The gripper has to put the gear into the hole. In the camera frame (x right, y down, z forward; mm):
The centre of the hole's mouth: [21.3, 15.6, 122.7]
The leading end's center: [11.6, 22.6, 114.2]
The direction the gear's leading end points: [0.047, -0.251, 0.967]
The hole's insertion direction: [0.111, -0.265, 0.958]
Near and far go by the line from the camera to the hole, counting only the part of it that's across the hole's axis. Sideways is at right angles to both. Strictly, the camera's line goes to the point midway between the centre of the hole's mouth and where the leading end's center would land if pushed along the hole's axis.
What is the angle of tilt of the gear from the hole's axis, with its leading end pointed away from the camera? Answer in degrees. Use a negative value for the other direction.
1

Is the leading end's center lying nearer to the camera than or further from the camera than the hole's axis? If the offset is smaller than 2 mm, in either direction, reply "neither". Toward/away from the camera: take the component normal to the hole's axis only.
Further

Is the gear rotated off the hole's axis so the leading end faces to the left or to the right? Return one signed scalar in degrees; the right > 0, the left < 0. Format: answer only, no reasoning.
-4

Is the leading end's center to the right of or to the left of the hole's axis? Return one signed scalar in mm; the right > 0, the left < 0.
-9
